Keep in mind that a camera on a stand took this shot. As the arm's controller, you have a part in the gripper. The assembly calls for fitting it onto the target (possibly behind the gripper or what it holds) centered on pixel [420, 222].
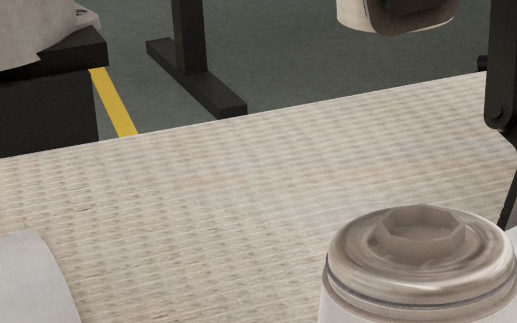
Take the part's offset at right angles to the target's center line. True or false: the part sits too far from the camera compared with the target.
False

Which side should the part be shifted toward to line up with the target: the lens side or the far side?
the far side

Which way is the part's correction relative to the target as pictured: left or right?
Right
